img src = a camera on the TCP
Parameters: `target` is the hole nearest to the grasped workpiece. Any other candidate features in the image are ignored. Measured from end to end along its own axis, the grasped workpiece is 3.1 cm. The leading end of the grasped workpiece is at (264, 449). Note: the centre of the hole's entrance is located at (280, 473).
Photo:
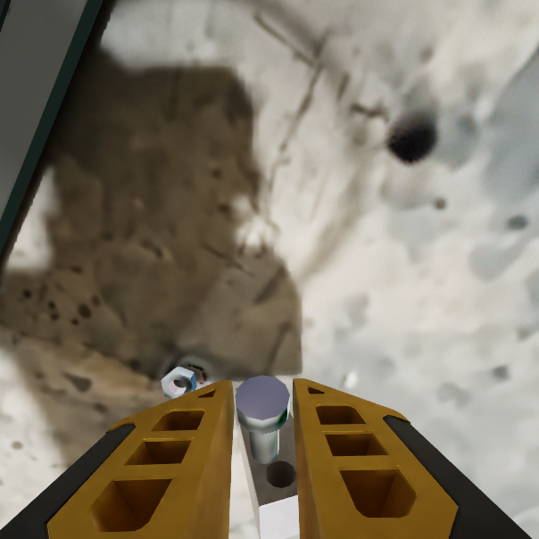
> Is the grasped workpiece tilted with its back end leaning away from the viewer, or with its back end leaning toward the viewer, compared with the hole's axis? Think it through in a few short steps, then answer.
If it were straight, the grasped workpiece would be seen about 46° from end-on
It's seen about 30° from end-on
Its back end leans 46 - 30 = 16° toward the viewer, so its leading end points away from the viewer
Answer: Toward
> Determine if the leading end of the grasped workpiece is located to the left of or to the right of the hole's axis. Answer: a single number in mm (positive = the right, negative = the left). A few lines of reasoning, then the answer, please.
Leading end at (264, 449), hole at (280, 473)
Gap along the axis ≈ 14.0 mm
Pushed straight in, it lands at (265, 478)
Its miss has a component of 14.9 px to the left
Scale that way ≈ 2.46 px/mm
Offset = 14.9 / 2.46 = 6.1 mm
Answer: -6.1
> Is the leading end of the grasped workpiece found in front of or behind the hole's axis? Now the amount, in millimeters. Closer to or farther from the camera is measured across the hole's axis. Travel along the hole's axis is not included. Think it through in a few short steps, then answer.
Leading end at (264, 449), hole at (280, 473)
Gap along the axis ≈ 14.0 mm
Pushed straight in, it lands at (265, 478)
Its miss has a component of 4.2 px toward the viewer
Scale that way ≈ 2.19 px/mm
Offset = 4.2 / 2.19 = 1.9 mm
Answer: 1.9 mm in front
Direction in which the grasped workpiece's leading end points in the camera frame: [0.02, 0.85, 0.52]
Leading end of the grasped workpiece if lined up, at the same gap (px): (280, 445)
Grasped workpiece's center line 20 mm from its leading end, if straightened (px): (263, 405)
